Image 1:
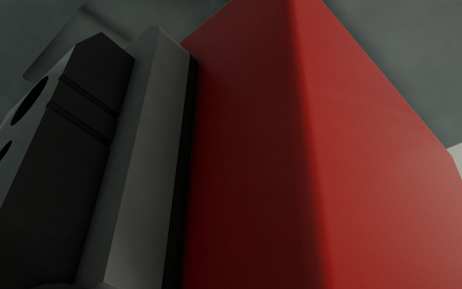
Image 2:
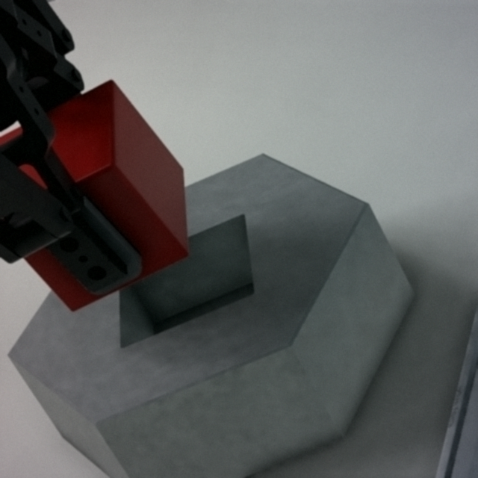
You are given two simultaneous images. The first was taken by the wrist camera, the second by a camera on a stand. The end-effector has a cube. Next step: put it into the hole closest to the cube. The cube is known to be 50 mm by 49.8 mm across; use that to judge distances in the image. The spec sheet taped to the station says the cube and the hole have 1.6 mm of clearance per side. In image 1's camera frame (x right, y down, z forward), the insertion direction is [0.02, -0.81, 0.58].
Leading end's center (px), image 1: [260, 145]
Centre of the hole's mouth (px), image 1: [193, 77]
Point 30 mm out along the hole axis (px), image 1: [182, 201]
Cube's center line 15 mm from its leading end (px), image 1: [261, 212]
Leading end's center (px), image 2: [129, 240]
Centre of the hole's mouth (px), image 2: [184, 279]
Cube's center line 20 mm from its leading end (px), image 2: [99, 205]
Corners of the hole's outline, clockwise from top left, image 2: [118, 266], [244, 213], [254, 293], [120, 349]
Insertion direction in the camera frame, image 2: [0.42, 0.75, 0.52]
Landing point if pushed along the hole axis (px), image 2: [153, 280]
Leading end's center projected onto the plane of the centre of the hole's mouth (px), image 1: [258, 65]

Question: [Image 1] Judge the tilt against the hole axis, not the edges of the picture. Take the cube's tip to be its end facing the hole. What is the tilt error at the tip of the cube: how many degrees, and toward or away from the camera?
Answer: 9° away from the camera

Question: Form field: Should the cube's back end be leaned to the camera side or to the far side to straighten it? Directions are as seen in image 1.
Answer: The back end should be leaned 9° to the far side.

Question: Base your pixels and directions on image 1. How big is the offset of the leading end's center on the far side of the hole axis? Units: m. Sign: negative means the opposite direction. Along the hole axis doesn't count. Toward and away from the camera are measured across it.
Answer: -0.0043

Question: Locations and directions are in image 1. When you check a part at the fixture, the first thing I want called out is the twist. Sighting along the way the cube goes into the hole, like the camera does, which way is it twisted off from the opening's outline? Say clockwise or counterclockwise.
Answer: clockwise

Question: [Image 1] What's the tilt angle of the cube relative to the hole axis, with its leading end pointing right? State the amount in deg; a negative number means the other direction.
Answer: 1

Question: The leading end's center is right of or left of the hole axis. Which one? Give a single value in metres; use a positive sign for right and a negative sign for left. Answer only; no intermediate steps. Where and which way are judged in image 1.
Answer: 0.0136

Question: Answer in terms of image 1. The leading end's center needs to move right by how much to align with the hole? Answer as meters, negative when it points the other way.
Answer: -0.0136

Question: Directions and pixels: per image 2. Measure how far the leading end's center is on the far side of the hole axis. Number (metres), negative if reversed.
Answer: 0.0102

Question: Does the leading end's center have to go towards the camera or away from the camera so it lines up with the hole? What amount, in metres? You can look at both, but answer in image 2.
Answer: Towards, 0.0102 m
